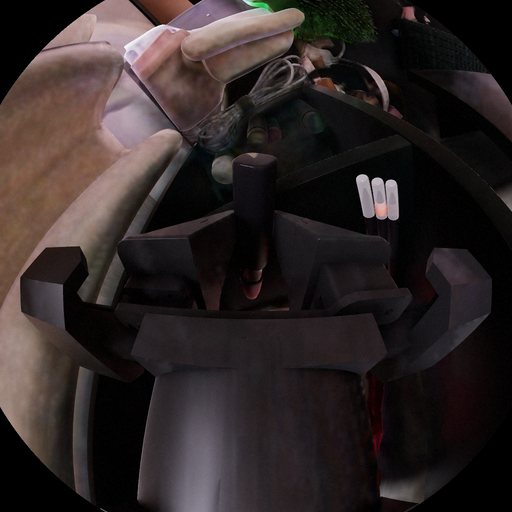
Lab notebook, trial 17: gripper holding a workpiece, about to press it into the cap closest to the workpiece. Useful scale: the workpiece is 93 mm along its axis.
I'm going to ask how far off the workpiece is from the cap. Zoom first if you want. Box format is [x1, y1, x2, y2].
[190, 200, 290, 300]
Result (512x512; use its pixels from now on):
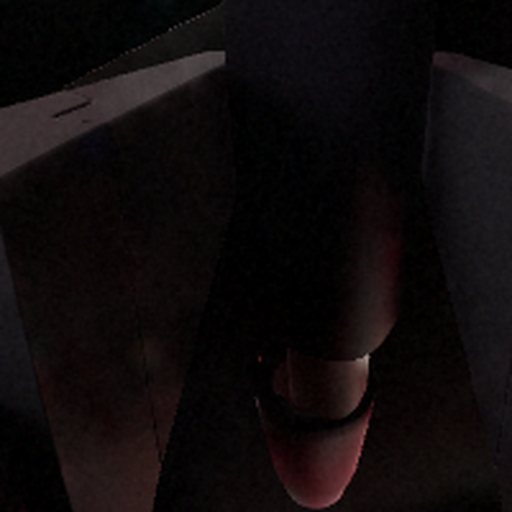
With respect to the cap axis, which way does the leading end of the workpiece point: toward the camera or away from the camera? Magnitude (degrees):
4.6° toward
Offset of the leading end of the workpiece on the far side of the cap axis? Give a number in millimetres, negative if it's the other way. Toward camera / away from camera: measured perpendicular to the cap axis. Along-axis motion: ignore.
-3.1
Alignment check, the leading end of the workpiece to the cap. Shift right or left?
left
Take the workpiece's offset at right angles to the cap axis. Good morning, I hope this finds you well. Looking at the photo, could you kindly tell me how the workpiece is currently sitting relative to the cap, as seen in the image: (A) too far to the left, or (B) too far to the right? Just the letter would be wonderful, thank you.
B
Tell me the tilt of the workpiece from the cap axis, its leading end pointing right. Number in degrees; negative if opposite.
1.0
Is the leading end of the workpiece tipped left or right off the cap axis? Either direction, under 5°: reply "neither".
neither
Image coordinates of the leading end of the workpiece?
(328, 391)
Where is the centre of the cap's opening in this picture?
(314, 379)
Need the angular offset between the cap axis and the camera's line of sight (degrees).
33.5
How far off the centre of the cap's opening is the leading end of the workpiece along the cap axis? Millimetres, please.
1.3 mm
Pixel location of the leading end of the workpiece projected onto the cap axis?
(314, 375)
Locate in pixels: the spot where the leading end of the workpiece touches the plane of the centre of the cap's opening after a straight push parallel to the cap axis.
(328, 396)
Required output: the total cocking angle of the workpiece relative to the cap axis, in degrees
4.7
